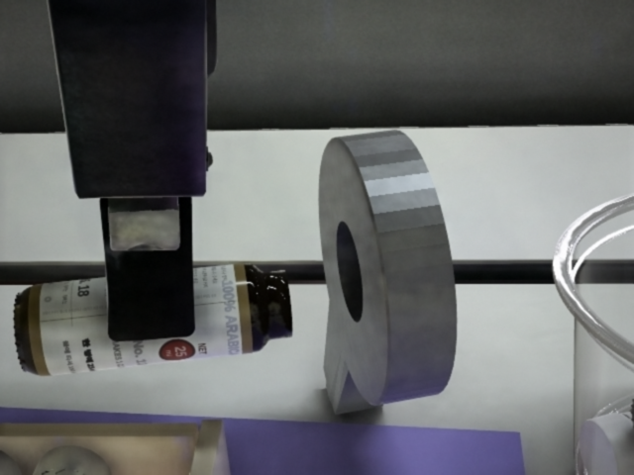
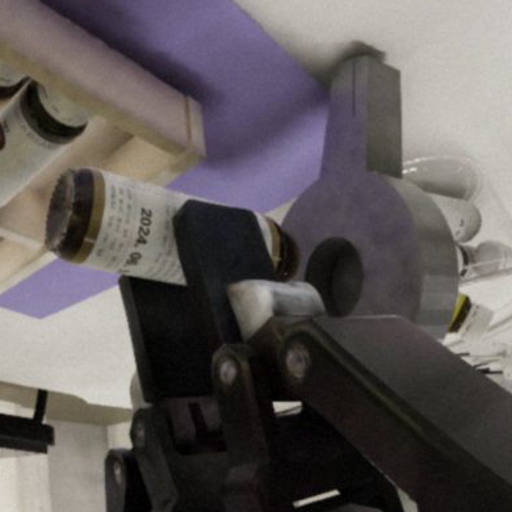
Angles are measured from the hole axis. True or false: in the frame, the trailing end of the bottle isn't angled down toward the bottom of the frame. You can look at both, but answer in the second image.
True
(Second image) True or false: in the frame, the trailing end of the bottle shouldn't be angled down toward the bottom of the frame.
False
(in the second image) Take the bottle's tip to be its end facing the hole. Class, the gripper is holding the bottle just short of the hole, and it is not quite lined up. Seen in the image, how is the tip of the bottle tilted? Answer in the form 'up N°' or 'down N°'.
down 2°
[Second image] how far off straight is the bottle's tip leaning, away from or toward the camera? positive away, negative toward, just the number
+4°
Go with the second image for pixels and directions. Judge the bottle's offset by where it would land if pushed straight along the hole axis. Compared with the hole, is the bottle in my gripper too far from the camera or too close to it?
It's too far from the camera.
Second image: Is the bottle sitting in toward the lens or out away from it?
out
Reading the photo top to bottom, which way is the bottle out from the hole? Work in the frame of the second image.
Toward the top
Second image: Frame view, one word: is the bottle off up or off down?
up
